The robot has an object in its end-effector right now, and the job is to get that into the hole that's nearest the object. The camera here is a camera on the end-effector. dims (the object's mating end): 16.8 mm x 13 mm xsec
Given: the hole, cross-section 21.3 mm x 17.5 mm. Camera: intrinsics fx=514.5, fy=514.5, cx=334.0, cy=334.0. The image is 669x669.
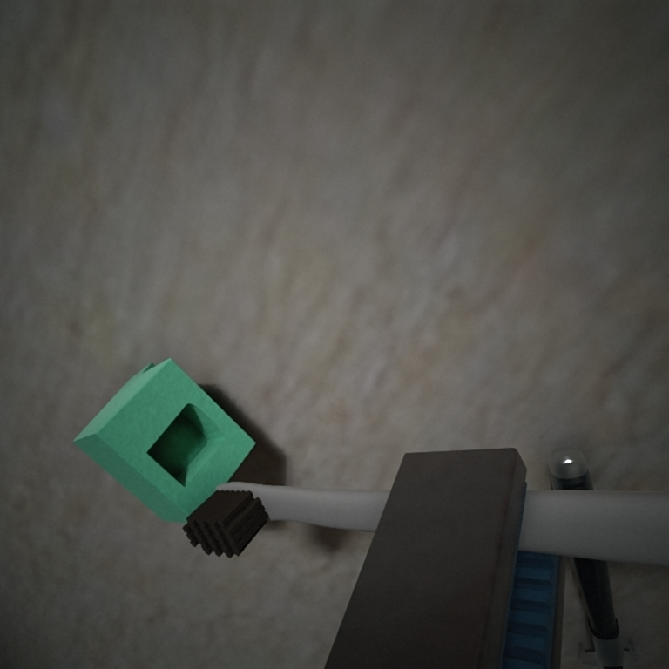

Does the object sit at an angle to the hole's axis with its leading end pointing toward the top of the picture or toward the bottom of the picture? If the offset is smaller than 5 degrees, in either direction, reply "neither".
neither
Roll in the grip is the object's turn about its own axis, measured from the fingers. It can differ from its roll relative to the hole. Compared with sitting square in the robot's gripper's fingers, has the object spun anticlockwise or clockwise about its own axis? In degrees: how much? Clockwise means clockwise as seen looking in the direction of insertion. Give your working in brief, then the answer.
Across its leading end, its midline runs from (198,505) to (210,527)
Square in the fingers, that would run from (196,508) to (212,524)
So it's rolled about 16° clockwise
Final answer: 16 degrees clockwise
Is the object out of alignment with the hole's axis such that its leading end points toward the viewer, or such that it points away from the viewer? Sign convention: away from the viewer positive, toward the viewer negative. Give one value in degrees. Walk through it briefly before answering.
If it were straight, the object would be seen about 24° from end-on
It's seen about 38° from end-on
Its tail end leans 38 - 24 = 14° away from the viewer, so its leading end points toward the viewer
Final answer: -14
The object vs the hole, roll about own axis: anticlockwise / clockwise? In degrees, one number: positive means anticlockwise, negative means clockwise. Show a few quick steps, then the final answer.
Across its leading end, its midline runs from (198,505) to (210,527)
Matched to the hole, that would run from (196,507) to (212,524)
So it's rolled about 14° clockwise
Final answer: -14
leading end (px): (204,516)
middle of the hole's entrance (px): (188,443)
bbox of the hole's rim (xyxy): [144, 399, 228, 489]
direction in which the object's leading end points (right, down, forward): [-0.78, 0.17, 0.60]
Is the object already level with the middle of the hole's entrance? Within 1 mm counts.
no
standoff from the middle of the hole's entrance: 10.4 mm
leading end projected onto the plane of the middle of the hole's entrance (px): (189,515)
